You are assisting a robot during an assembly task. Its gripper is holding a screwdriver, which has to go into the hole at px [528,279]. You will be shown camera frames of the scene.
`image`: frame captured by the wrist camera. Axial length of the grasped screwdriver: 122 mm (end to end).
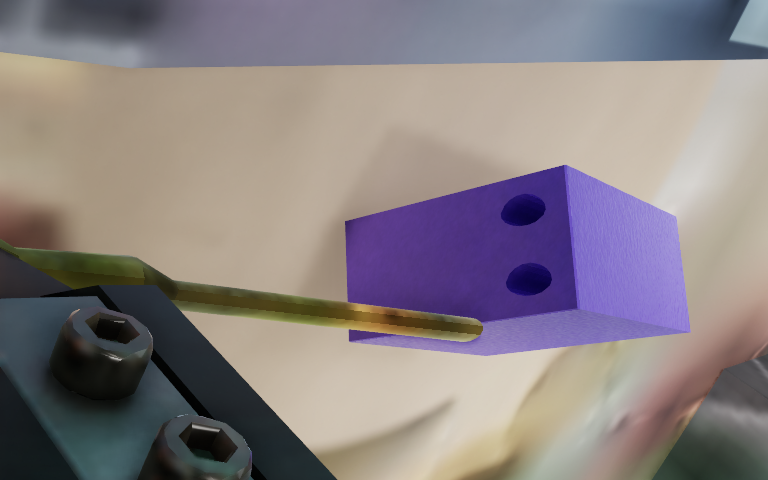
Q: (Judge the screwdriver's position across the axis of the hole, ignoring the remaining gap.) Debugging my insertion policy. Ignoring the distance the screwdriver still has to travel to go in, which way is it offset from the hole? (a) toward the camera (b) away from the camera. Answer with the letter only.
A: a
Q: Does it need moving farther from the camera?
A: Yes.
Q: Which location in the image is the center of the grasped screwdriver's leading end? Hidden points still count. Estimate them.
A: (468, 330)
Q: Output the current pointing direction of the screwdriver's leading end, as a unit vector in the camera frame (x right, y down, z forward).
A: [0.78, 0.16, 0.61]
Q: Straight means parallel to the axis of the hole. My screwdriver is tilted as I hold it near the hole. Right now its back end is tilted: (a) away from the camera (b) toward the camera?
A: a
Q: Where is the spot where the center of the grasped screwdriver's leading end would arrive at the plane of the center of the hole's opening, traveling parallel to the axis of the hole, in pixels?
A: (541, 340)
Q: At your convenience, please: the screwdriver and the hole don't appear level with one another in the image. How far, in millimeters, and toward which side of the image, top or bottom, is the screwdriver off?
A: Toward the bottom, 9.4 mm
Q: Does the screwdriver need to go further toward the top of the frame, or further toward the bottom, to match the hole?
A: Further toward the top
